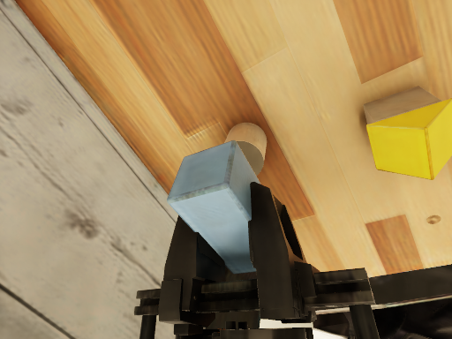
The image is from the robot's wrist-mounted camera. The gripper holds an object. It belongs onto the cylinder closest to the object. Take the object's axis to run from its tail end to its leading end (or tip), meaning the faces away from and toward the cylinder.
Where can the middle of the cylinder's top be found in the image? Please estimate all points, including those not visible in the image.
(241, 161)
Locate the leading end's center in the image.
(237, 191)
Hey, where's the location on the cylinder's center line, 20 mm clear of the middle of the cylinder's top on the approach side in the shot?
(235, 179)
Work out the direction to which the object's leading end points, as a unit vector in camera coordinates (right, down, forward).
[0.14, -0.66, 0.74]
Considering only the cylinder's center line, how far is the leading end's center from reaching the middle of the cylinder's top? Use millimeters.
33 mm
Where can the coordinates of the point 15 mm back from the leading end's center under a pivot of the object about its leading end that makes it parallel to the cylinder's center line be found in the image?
(232, 210)
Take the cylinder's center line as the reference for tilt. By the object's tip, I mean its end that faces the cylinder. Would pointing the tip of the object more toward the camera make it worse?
Yes
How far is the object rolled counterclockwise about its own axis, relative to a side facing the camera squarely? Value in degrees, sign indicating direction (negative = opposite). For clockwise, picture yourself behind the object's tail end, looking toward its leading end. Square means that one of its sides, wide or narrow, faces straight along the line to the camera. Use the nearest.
32
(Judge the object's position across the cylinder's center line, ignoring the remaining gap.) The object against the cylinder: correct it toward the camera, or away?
away
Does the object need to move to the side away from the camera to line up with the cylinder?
Yes
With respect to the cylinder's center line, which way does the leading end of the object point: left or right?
left
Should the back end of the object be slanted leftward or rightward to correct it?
It should be slanted leftward.
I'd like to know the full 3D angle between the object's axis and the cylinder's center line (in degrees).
10°
